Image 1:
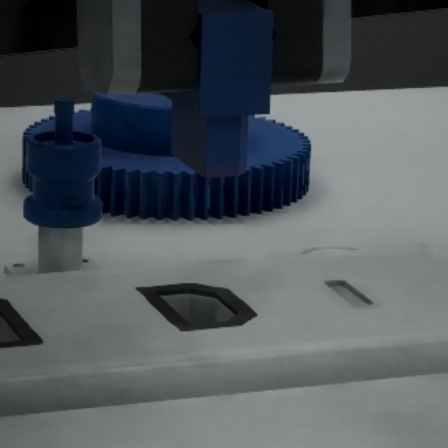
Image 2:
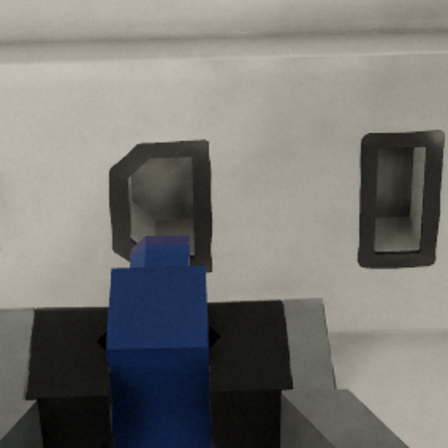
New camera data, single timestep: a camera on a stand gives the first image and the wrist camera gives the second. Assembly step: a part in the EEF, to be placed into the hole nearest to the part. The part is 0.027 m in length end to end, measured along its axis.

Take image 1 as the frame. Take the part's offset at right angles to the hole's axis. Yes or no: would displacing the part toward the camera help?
No

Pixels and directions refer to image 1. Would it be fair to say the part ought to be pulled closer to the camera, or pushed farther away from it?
pushed

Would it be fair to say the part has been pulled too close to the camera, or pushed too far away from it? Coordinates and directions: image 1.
pulled

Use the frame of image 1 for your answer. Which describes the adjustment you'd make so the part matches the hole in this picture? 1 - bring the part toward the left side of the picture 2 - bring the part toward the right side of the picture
1

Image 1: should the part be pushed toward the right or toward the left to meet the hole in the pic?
toward the left

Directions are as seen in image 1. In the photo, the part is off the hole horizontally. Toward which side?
The right side
